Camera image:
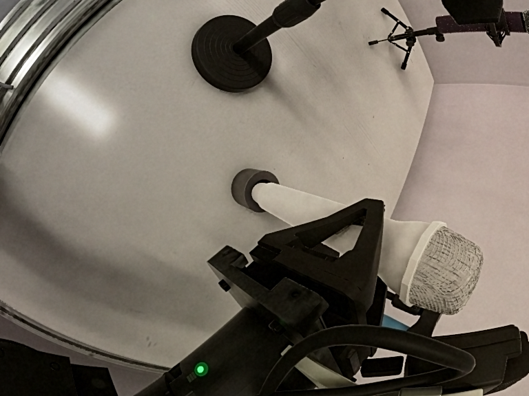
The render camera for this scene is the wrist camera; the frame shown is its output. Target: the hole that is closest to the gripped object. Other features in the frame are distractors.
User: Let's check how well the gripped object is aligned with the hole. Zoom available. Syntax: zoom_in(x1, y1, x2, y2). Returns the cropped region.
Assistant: zoom_in(210, 130, 330, 250)
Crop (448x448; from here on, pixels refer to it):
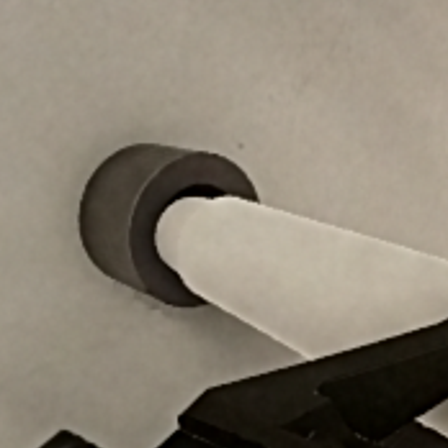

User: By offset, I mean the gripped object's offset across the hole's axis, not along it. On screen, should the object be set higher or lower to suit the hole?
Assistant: higher

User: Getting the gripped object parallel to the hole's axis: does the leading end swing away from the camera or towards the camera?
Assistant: towards

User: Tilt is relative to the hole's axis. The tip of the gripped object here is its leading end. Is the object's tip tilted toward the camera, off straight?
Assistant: No.

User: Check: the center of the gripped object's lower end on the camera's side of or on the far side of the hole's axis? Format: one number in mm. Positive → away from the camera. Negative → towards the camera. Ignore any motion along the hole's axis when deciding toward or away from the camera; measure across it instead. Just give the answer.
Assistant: -6.0

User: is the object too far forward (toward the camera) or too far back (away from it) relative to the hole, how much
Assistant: too far forward, 6.0 mm

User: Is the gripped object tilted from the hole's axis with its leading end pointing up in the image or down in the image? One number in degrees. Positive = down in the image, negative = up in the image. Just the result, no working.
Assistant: -3

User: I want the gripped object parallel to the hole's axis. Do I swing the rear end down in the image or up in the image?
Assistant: up

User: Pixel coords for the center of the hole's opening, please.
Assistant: (198, 231)

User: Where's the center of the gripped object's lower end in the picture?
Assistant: (188, 233)

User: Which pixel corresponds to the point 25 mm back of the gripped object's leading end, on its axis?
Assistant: (226, 249)

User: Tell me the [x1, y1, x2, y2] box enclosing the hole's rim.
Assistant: [156, 183, 238, 278]

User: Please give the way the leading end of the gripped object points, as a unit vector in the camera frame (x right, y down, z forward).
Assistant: [-0.47, -0.21, 0.86]

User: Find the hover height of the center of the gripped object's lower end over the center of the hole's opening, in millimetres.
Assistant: 3.6

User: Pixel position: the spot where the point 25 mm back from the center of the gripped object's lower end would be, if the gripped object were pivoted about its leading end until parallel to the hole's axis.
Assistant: (232, 247)

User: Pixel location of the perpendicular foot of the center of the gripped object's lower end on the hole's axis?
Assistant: (204, 233)

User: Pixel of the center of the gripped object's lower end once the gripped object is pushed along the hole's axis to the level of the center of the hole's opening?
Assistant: (182, 231)
